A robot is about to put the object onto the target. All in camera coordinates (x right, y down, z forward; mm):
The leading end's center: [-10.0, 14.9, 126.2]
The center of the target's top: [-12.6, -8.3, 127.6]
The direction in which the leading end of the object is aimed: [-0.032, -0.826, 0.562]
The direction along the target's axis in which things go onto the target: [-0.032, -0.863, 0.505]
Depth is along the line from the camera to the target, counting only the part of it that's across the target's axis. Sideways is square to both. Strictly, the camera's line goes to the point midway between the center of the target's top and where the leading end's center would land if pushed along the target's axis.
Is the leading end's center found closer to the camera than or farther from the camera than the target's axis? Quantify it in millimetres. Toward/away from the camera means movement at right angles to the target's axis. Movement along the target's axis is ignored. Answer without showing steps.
farther, 10.3 mm
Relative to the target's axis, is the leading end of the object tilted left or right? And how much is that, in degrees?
0°
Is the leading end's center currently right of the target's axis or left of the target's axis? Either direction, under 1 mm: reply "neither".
right
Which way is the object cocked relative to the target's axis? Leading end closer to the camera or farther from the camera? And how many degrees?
farther, 4°
